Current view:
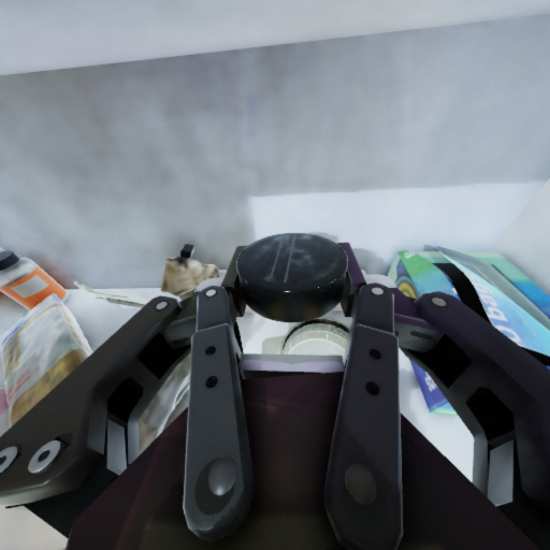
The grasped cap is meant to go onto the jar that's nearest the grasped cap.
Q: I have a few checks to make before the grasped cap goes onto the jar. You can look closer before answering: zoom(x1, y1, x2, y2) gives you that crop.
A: zoom(200, 200, 460, 460)
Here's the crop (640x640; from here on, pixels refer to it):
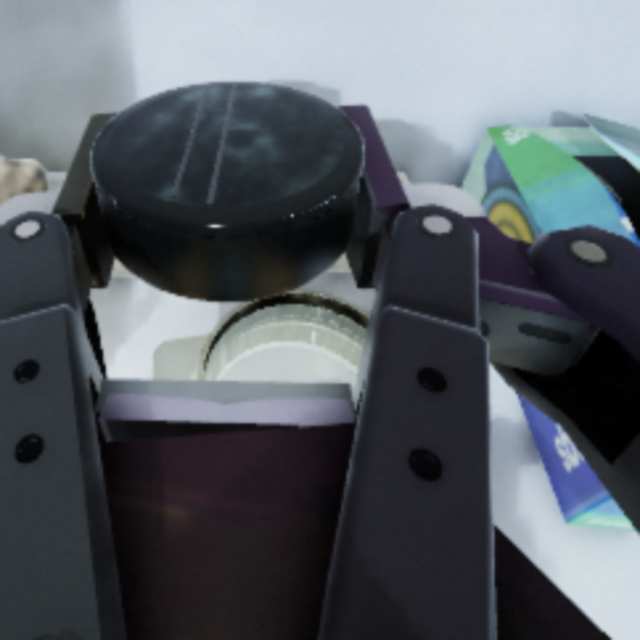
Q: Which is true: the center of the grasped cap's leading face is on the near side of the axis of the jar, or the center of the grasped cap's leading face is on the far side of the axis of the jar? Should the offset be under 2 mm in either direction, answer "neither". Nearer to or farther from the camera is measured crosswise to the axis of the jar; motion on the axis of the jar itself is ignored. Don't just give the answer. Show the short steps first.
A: Bottom at (226, 209), jar at (308, 382)
Gap along the axis ≈ 24.9 mm
Pushed straight on, it lands at (227, 276)
Its miss has a component of 95.7 px to the far side
Scale that way ≈ 3.71 px/mm
Offset = 95.7 / 3.71 = 25.8 mm
Answer: far side
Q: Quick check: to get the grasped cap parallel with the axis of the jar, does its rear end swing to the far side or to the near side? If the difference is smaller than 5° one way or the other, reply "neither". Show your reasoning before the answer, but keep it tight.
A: Bottom at (226, 209)
10 mm back along its center line: (225, 173)
If it were straight, that would be at (225, 176)
The difference has a component of 3.7 px to the far side
At about 3.18 px/mm, that's 3.7 / 3.18 = 1.2 mm
Its rear end leans asin(1.2 / 10) = 7° that way, so its bottom points to the near side
Answer: near side
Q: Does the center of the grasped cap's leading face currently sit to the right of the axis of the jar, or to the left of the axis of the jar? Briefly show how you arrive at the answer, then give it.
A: Bottom at (226, 209), jar at (308, 382)
Gap along the axis ≈ 24.9 mm
Pushed straight on, it lands at (227, 276)
Its miss has a component of 87.0 px left
Scale that way ≈ 4.27 px/mm
Offset = 87.0 / 4.27 = 20.4 mm
Answer: left
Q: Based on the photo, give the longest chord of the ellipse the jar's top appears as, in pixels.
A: 246
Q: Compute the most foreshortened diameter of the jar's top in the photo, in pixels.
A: 211
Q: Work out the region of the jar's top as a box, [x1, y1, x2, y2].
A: [195, 288, 430, 514]
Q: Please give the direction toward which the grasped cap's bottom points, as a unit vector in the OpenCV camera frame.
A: [0.08, 0.81, 0.59]
